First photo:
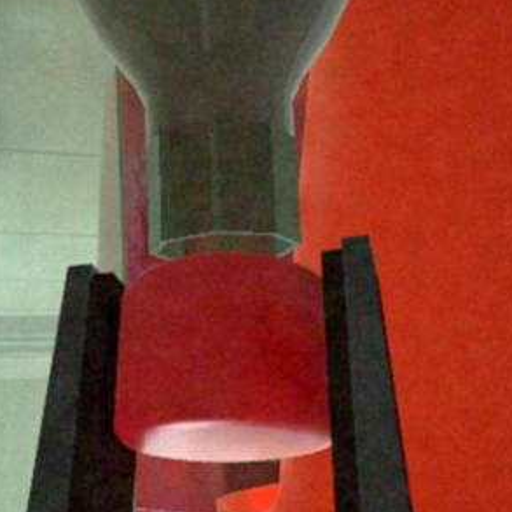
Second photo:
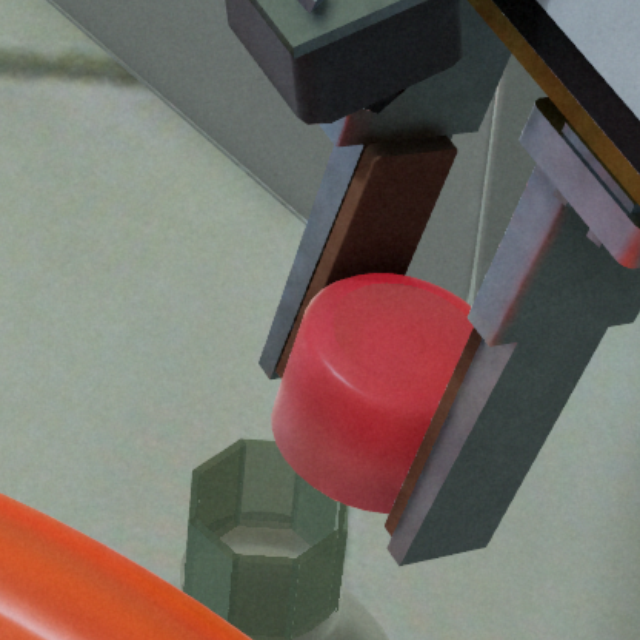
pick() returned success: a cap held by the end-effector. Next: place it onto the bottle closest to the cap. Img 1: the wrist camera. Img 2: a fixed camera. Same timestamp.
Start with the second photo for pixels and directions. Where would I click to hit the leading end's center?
(368, 446)
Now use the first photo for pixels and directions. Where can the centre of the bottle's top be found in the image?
(225, 249)
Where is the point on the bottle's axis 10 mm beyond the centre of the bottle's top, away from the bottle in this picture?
(227, 308)
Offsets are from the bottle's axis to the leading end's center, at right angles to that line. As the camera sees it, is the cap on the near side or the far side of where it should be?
the near side
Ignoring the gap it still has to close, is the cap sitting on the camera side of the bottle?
Yes
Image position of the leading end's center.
(228, 289)
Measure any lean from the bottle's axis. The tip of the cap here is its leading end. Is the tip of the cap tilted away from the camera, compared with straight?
Yes
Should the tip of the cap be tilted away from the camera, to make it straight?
No
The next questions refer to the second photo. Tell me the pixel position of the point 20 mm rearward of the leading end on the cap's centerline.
(403, 351)
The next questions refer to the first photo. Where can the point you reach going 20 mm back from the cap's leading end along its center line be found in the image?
(229, 424)
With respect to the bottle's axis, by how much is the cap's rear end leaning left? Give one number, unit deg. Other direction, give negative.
+2.2
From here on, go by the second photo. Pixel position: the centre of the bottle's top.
(269, 501)
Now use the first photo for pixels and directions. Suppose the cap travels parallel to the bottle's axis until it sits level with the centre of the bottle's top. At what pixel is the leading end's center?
(226, 227)
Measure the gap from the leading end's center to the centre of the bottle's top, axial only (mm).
9.4 mm
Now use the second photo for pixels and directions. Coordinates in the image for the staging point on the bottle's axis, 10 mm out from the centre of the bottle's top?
(273, 458)
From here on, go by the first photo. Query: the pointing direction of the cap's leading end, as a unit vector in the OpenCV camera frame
[-0.01, -0.89, 0.45]
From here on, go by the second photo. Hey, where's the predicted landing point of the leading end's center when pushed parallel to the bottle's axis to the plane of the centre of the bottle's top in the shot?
(363, 486)
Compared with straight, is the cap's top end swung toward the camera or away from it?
The top end is swung away from the camera.
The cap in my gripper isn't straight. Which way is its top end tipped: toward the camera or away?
Away from the camera.
